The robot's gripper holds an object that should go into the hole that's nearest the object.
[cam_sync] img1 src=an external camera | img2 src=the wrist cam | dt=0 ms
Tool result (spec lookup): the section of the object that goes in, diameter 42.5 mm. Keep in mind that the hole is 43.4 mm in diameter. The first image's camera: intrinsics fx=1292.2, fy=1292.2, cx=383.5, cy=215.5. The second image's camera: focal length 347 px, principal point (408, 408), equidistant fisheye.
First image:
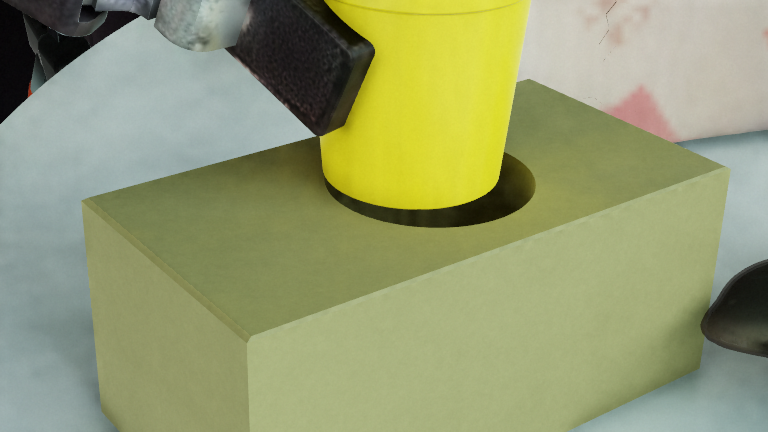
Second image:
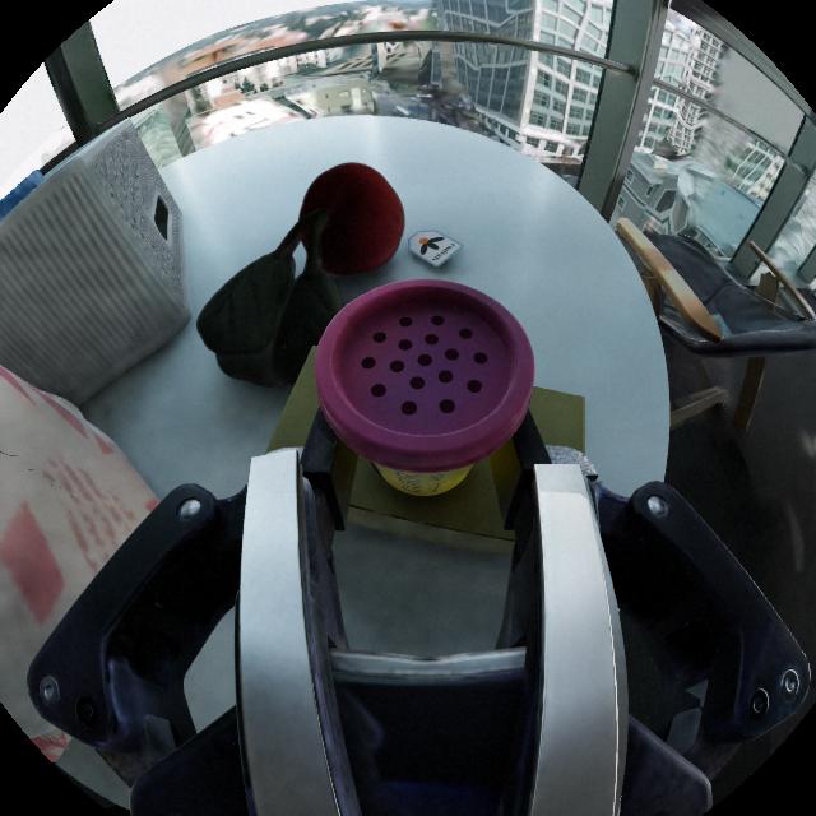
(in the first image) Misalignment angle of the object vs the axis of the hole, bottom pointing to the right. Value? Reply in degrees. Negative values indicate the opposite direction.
-0.7

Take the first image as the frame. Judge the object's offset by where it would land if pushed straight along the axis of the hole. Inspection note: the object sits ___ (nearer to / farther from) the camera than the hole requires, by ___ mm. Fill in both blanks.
Farther from, 3 mm

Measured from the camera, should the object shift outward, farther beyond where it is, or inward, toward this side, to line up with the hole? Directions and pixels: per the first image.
Inward

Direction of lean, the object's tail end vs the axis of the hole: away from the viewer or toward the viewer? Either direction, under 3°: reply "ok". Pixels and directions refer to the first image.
ok

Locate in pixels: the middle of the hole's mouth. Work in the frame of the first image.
(429, 178)

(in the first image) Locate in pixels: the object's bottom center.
(410, 170)

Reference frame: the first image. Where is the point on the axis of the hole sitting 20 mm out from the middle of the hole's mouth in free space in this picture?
(433, 88)

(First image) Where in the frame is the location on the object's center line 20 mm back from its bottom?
(415, 80)

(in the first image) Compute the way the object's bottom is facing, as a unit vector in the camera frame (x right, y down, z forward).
[-0.03, 0.89, 0.46]

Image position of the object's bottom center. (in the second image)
(424, 446)

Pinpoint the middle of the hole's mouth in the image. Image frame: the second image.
(423, 434)

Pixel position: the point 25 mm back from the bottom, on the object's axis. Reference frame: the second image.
(424, 413)

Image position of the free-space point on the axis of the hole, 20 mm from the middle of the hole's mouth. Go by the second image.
(423, 408)

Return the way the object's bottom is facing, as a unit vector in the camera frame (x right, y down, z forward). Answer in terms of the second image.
[0.04, 0.49, 0.87]

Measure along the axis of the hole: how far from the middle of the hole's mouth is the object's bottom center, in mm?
1 mm

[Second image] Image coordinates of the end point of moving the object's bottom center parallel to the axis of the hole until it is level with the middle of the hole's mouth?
(424, 447)

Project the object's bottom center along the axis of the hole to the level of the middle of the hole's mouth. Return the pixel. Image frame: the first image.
(410, 172)
